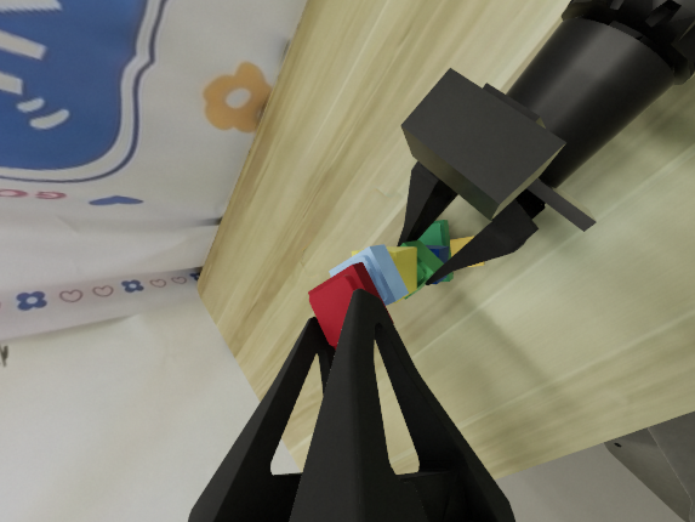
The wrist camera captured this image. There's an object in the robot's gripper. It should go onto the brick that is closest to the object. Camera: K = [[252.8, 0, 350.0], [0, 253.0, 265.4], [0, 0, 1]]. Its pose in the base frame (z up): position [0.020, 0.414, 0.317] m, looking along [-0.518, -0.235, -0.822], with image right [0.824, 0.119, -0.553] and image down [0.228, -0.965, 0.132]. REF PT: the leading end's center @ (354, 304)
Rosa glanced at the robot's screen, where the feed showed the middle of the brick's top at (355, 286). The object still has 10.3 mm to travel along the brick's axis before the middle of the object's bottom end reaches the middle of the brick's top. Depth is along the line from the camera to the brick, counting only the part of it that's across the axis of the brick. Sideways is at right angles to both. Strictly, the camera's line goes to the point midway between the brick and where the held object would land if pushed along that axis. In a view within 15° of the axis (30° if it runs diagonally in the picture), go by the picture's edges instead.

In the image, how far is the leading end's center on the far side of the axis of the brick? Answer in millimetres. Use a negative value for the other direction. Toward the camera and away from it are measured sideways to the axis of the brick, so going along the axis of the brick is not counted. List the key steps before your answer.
Leading end at (354, 304), brick at (355, 286)
Gap along the axis ≈ 10.3 mm
Pushed straight on, it lands at (364, 299)
Its miss has a component of 4.0 px nearer to the camera
Scale that way ≈ 1.55 px/mm
Offset = 4.0 / 1.55 = 2.6 mm
Final answer: -2.6
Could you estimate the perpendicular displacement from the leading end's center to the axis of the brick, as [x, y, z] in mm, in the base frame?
[-6.8, 4.9, 0.0]
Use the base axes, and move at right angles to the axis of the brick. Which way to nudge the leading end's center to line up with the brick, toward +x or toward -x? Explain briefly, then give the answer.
Move toward the bottom of the picture ≈ -7.9 mm, along [0.59, -0.81, 0.00]
Move further from the camera ≈ 2.6 mm, along [-0.81, -0.59, 0.00]
x: -7.9 × 0.59 + 2.6 × -0.81 = -6.8 mm
Final answer: -x
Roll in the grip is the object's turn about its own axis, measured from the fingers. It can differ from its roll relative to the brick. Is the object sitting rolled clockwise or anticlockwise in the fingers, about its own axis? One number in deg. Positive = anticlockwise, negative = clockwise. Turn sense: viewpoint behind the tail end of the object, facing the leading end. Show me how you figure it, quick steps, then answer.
Across its leading end, its midline runs from (339, 275) to (368, 333)
Square in the fingers, that would run from (340, 275) to (368, 333)
So it's rolled about 1° anticlockwise
Final answer: 1
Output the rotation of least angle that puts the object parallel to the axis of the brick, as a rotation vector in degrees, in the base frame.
[-1, -1, 0]
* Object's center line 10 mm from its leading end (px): (342, 310)
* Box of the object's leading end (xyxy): [319, 261, 395, 343]
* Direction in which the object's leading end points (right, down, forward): [0.54, -0.14, 0.83]
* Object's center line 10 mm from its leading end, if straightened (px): (342, 309)
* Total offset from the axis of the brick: 8.3 mm
